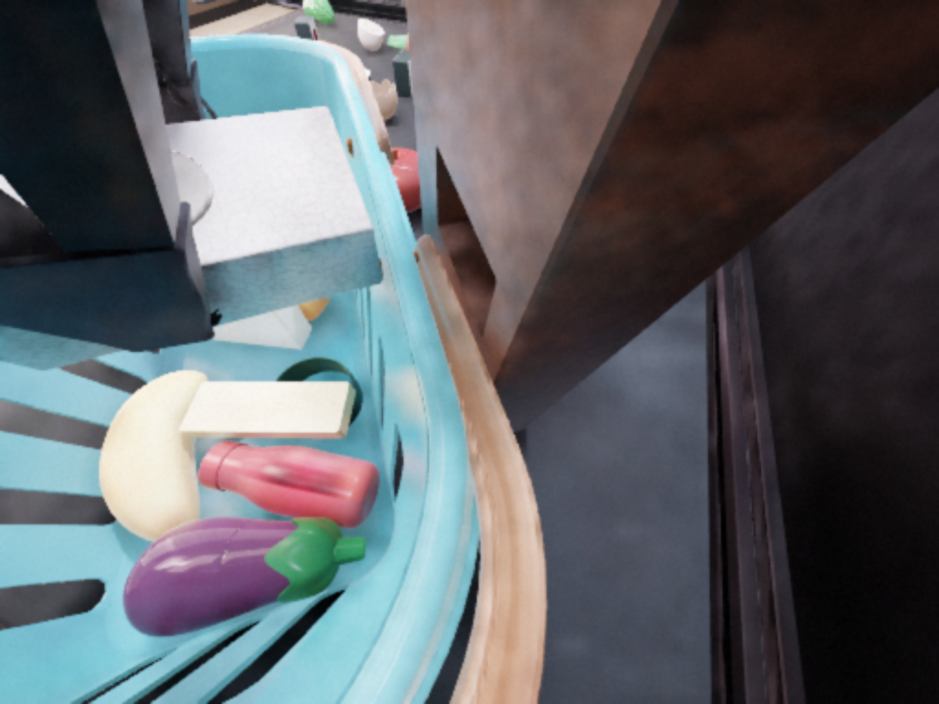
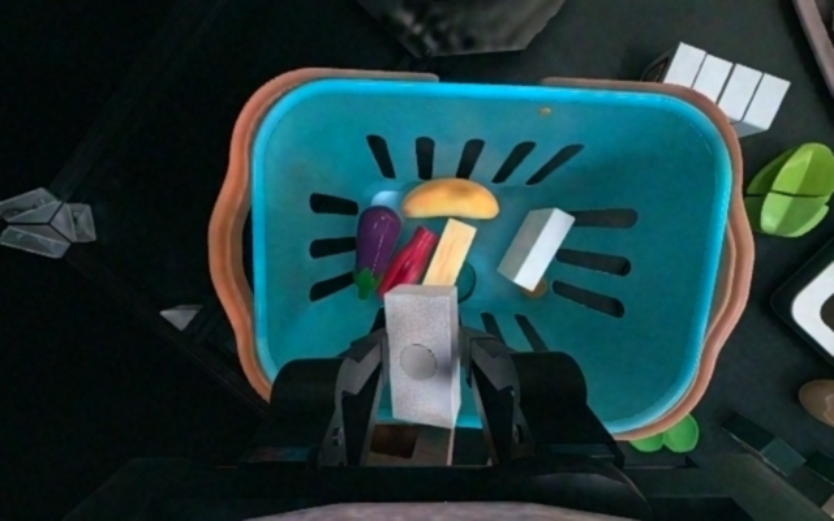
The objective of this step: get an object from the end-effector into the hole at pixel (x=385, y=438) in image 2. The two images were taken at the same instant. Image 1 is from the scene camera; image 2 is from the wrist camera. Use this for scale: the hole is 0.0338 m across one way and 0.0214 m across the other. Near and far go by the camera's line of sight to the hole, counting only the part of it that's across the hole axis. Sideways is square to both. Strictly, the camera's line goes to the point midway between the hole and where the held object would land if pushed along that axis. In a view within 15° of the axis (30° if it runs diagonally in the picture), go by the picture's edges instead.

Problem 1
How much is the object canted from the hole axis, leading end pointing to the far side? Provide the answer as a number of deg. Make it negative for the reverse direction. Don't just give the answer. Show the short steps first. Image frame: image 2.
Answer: Leading end at [427, 411]
50 mm back along its center line: [423, 323]
If it were straight, that would be at [430, 322]
The difference has a component of 0.9 px to the near side
At about 0.66 px/mm, that's 0.9 / 0.66 = 1.4 mm
Its back end leans asin(1.4 / 50) = 2° that way, so its leading end points to the far side
Answer: 2
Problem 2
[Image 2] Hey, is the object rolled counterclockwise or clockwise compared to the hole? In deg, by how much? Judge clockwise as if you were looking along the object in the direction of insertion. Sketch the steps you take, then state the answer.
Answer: Across its leading end, its midline runs from [399, 406] to [457, 416]
Matched to the hole, that would run from [398, 408] to [458, 413]
So it's rolled about 7° clockwise
Answer: 7 deg clockwise
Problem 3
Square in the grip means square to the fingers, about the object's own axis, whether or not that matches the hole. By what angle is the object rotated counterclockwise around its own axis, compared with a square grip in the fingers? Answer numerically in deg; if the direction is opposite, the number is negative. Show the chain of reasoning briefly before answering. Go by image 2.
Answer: Across its leading end, its midline runs from [399, 406] to [457, 416]
Square in the fingers, that would run from [397, 412] to [457, 410]
So it's rolled about 17° clockwise
Answer: -17
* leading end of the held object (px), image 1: [357, 200]
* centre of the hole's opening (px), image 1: [460, 246]
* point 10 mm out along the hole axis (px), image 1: [412, 256]
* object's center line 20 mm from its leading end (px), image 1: [265, 218]
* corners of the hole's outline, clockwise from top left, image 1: [435, 142], [496, 280], [482, 339], [437, 225]
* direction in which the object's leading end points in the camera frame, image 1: [0.92, -0.31, 0.25]
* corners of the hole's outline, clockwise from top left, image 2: [363, 421], [419, 430], [411, 459], [348, 448]
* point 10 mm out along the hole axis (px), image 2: [385, 422]
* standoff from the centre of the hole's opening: 17.4 mm
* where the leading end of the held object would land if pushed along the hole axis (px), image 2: [426, 440]
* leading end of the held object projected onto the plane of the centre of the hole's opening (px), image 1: [430, 187]
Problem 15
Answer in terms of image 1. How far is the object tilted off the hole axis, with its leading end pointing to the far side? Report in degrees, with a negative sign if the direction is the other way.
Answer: 4
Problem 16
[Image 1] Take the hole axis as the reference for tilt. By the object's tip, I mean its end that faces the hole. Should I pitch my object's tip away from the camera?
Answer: No.
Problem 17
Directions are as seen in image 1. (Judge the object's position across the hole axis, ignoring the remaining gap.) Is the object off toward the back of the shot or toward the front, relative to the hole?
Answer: Toward the back
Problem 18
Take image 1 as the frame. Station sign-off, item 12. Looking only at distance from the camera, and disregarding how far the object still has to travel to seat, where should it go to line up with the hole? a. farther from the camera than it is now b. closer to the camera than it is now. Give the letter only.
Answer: b
